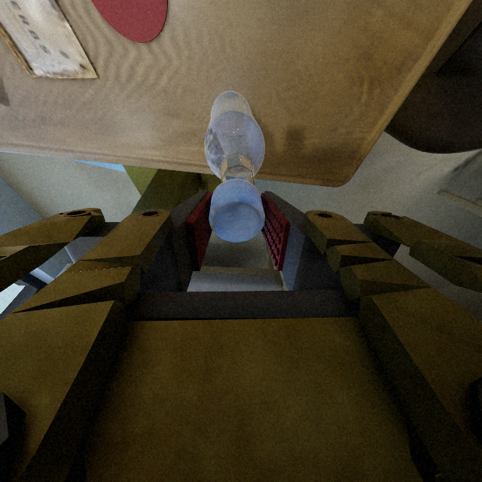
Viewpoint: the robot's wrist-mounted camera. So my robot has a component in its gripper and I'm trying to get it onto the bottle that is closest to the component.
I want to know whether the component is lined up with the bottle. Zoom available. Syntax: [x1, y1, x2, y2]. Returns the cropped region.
[180, 150, 280, 250]
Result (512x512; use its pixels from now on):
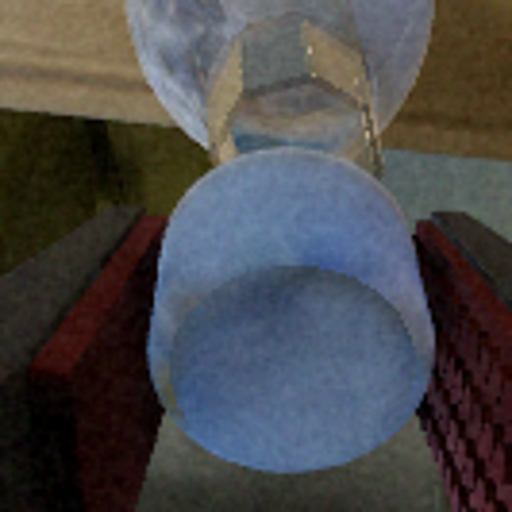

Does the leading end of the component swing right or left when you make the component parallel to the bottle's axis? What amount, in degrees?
0°

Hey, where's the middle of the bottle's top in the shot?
(298, 163)

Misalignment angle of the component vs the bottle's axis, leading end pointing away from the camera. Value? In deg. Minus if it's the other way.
6

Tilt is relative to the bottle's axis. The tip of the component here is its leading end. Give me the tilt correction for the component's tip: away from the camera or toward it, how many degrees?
Toward the camera, 6°

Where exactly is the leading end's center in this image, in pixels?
(288, 269)

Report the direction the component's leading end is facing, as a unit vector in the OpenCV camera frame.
[-0.04, -0.68, 0.73]

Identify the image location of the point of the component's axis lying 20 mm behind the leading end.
(292, 362)
